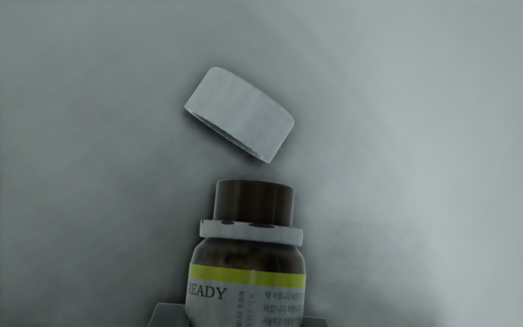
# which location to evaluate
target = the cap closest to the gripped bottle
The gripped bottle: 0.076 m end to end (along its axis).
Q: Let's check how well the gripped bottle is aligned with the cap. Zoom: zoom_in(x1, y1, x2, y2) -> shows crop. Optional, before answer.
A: zoom_in(80, 0, 400, 320)
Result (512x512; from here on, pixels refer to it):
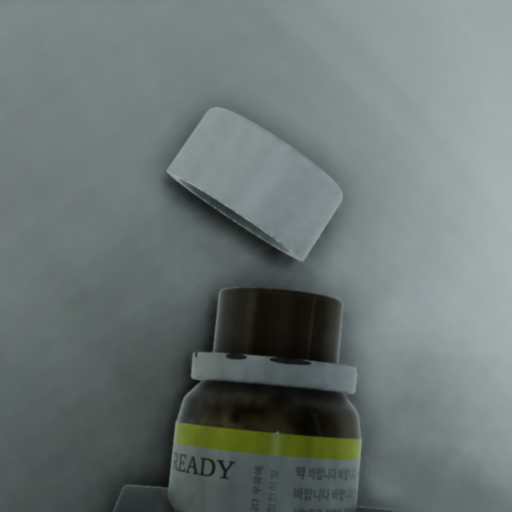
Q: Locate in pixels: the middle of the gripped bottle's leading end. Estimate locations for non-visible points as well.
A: (281, 296)
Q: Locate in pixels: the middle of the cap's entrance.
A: (235, 216)
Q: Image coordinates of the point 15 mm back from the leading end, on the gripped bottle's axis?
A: (270, 410)
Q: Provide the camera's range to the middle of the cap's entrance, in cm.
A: 12.8 cm
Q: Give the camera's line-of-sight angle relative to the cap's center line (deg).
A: 87°
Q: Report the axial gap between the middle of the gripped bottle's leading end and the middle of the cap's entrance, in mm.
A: 5.4 mm
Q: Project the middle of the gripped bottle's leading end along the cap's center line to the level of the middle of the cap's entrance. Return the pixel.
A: (303, 261)
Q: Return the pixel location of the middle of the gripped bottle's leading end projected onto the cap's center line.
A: (212, 250)
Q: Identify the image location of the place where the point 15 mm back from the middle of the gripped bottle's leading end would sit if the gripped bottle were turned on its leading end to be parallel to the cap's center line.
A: (218, 391)
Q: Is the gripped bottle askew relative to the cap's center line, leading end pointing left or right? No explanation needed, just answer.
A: Left
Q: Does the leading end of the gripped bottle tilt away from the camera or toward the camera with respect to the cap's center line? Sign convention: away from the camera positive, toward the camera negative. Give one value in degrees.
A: 8
